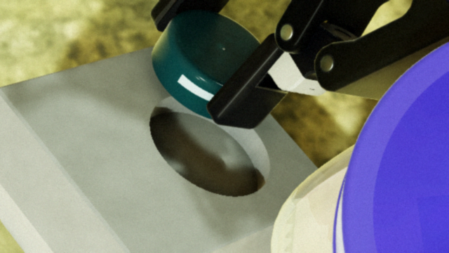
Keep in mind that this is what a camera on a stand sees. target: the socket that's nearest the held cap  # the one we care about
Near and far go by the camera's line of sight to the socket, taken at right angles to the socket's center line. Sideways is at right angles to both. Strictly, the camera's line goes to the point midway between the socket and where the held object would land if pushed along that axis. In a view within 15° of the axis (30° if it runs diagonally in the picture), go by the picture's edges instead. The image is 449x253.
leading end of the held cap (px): [203, 78]
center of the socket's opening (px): [210, 144]
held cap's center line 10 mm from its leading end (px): [217, 58]
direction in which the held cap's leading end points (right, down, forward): [-0.47, 0.66, 0.59]
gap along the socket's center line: 3.0 mm
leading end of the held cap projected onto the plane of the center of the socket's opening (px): [200, 84]
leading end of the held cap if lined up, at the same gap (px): [214, 138]
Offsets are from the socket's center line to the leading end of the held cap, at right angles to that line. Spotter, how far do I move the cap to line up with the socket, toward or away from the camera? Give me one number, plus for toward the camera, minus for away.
+24.8 mm
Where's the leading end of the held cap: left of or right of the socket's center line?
left
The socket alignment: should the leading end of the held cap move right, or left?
right
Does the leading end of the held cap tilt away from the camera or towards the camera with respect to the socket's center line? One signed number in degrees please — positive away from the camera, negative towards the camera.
-1
